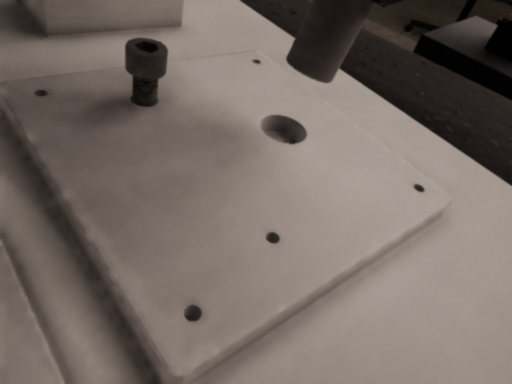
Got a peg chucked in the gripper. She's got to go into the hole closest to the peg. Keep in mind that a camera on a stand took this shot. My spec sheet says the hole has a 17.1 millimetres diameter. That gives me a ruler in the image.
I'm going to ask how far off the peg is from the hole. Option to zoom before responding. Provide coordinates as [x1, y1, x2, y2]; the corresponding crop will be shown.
[210, 0, 440, 230]
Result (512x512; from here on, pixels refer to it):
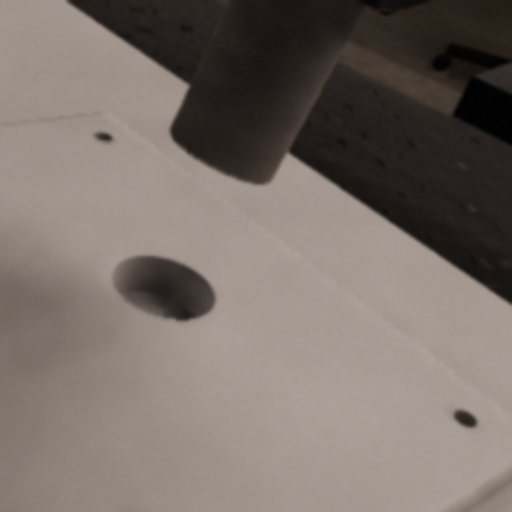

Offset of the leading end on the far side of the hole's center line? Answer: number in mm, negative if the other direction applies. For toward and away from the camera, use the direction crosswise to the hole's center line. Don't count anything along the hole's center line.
-2.9

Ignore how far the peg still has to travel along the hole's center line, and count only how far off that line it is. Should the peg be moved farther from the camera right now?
Yes

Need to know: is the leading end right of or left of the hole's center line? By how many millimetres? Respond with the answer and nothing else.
right, 1.9 mm

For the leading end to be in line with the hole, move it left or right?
left

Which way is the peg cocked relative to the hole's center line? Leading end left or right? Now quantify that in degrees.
left, 8°
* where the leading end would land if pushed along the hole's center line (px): (171, 298)

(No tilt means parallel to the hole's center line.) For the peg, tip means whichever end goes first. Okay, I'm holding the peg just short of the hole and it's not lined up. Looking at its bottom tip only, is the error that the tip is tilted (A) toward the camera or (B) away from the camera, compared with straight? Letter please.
A

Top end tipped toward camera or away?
away
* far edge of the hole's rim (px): (172, 260)
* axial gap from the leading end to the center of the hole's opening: 24.5 mm
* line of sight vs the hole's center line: 58°
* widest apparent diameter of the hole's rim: 105 px
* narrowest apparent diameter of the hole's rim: 56 px
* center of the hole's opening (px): (163, 285)
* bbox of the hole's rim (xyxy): [112, 255, 214, 318]
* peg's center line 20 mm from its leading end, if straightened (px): (268, 12)
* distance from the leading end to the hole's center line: 3.4 mm
